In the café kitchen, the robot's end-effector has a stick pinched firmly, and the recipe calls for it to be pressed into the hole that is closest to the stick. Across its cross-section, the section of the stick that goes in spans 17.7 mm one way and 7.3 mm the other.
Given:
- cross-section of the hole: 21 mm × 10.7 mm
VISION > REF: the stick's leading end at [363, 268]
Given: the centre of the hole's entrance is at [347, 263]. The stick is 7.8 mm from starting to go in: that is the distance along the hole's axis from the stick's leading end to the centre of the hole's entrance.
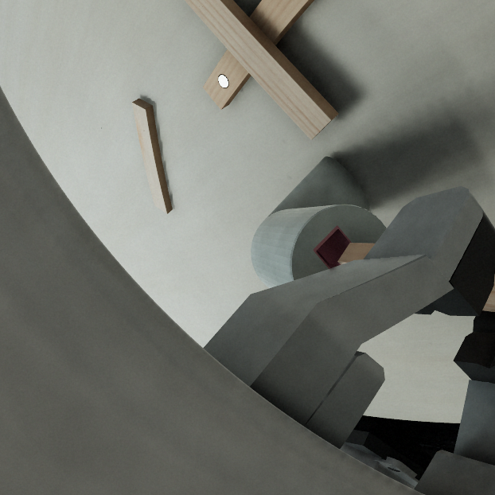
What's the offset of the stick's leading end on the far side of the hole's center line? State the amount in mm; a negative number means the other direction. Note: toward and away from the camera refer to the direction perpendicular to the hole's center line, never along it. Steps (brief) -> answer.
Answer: Leading end at [363, 268], hole at [347, 263]
Gap along the axis ≈ 7.8 mm
Pushed straight in, it lands at [351, 266]
Its miss has a component of 4.8 px further from the camera
Scale that way ≈ 2.73 px/mm
Offset = 4.8 / 2.73 = 1.8 mm
Final answer: 1.8
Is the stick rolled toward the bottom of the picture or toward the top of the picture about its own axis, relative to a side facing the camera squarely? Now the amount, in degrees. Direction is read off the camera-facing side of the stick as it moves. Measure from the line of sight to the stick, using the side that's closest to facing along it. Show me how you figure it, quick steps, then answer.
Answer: Across its leading end, its midline runs from [357, 278] to [369, 259]
Square to the camera, that would run from [362, 279] to [364, 257]
So it's rolled about 29° toward the top of the picture
Final answer: 29° up
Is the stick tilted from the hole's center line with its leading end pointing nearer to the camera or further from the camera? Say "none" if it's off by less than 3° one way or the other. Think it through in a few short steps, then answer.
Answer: Leading end at [363, 268]
10 mm back along its center line: [381, 270]
If it were straight, that would be at [380, 271]
The difference has a component of 0.7 px further from the camera
At about 2.95 px/mm, that's 0.7 / 2.95 = 0.2 mm
Its tail end leans asin(0.2 / 10) = 1° that way, so its leading end points nearer to the camera
Final answer: none
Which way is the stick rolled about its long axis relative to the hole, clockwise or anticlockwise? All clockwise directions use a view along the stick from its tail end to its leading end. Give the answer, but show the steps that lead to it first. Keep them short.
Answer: Across its leading end, its midline runs from [357, 278] to [369, 259]
Matched to the hole, that would run from [356, 276] to [370, 260]
So it's rolled about 9° anticlockwise
Final answer: anticlockwise
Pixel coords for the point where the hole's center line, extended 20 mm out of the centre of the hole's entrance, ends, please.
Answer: [380, 269]
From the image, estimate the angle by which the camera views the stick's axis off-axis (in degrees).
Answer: 31
